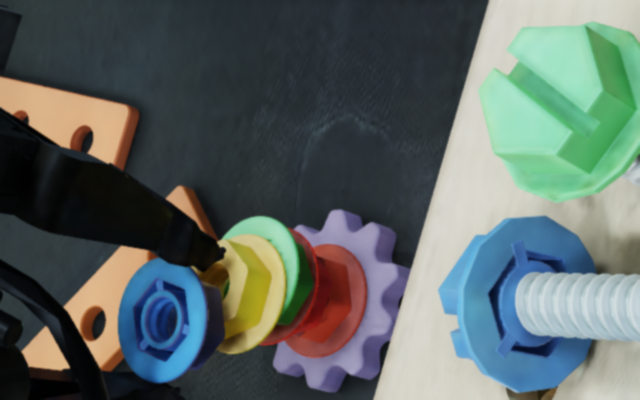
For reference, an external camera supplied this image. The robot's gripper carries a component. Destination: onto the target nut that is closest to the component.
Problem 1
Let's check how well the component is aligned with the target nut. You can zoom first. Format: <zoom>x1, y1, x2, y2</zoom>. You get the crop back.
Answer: <zoom>20, 120, 300, 400</zoom>
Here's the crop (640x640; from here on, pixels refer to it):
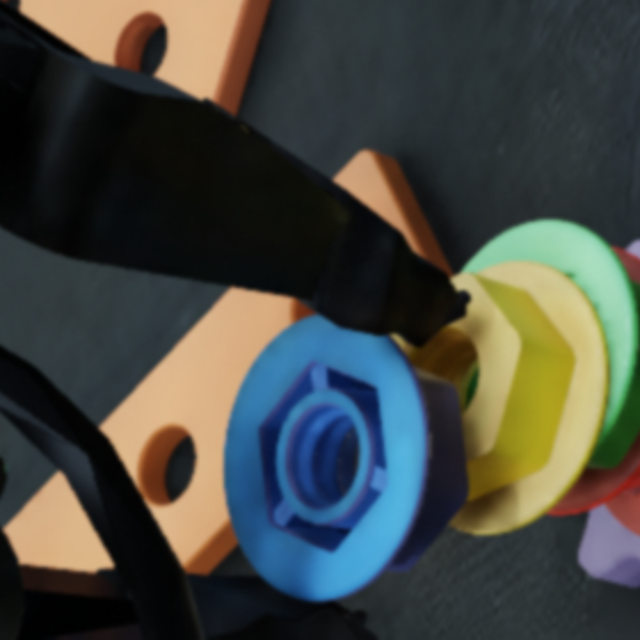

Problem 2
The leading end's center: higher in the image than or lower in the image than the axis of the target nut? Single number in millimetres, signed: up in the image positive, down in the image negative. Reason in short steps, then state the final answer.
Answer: Leading end at (394, 463), target nut at (439, 378)
Gap along the axis ≈ 1.5 mm
Pushed straight on, it lands at (402, 465)
Its miss has a component of 93.9 px down in the image
Scale that way ≈ 8.23 px/mm
Offset = 93.9 / 8.23 = 11.4 mm
So: -11.4

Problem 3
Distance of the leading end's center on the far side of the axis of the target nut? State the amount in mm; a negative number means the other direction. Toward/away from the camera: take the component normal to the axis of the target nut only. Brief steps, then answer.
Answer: Leading end at (394, 463), target nut at (439, 378)
Gap along the axis ≈ 1.5 mm
Pushed straight on, it lands at (402, 465)
Its miss has a component of 10.8 px farther from the camera
Scale that way ≈ 5.83 px/mm
Offset = 10.8 / 5.83 = 1.9 mm
So: 1.9

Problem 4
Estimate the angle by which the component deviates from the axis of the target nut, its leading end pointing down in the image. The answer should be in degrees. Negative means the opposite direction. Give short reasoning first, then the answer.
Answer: Leading end at (394, 463)
10 mm back along its center line: (335, 457)
If it were straight, that would be at (337, 447)
The difference has a component of 9.8 px down in the image
At about 8.37 px/mm, that's 9.8 / 8.37 = 1.2 mm
Its rear end leans asin(1.2 / 10) = 7° that way, so its leading end points up in the image
So: -7
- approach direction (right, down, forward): [0.64, 0.23, 0.74]
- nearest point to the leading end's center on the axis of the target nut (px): (430, 375)
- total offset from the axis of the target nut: 11.6 mm
